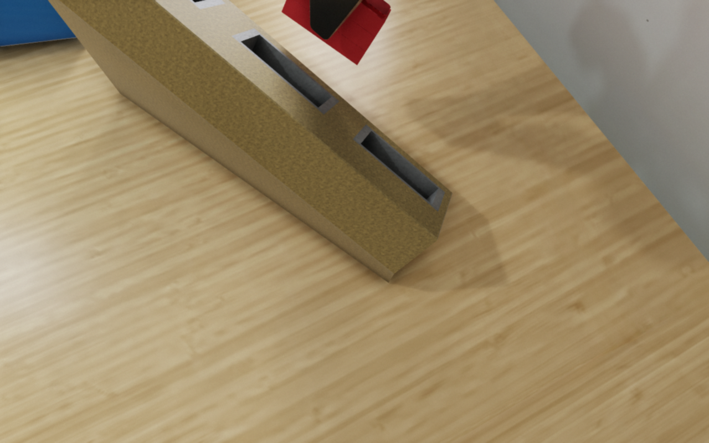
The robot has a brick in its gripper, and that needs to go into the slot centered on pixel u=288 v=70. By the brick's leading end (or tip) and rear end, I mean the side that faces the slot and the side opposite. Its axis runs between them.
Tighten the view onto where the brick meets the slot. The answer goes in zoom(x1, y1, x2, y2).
zoom(200, 0, 400, 200)
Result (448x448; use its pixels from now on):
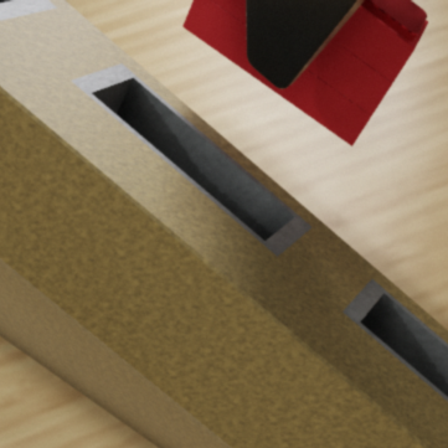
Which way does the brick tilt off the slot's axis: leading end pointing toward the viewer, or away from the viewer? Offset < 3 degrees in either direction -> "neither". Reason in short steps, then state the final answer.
If it were straight, the brick would be seen about 68° from end-on
It's seen about 61° from end-on
Its rear end leans 68 - 61 = 7° toward the viewer, so its leading end points away from the viewer
So: away
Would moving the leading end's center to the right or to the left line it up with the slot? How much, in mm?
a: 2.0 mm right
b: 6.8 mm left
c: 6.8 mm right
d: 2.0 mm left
b
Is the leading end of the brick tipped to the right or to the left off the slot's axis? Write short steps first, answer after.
Leading end at (279, 74)
10 mm back along its center line: (297, 40)
If it were straight, that would be at (299, 39)
The difference has a component of 1.7 px to the left
At about 4.39 px/mm, that's 1.7 / 4.39 = 0.4 mm
Its rear end leans asin(0.4 / 10) = 2° that way, so its leading end points to the right
So: right
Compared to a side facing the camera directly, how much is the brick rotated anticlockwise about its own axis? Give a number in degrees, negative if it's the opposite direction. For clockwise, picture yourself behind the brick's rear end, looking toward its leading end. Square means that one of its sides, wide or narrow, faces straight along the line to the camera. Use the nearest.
-4
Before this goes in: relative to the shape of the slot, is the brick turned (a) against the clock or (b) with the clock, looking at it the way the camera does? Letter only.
a
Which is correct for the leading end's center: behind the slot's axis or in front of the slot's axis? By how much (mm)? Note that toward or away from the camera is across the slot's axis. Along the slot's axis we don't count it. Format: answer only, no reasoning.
28.1 mm behind
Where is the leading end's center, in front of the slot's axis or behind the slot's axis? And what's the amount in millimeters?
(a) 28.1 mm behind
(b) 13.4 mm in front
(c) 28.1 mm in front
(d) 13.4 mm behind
a
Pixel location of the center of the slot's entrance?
(197, 157)
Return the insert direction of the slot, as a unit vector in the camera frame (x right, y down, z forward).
[-0.54, 0.55, 0.64]
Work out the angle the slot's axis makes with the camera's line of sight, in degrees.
61
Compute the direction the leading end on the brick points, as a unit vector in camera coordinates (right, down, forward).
[-0.49, 0.48, 0.73]
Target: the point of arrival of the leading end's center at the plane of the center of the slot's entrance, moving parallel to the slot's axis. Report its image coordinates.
(248, 127)
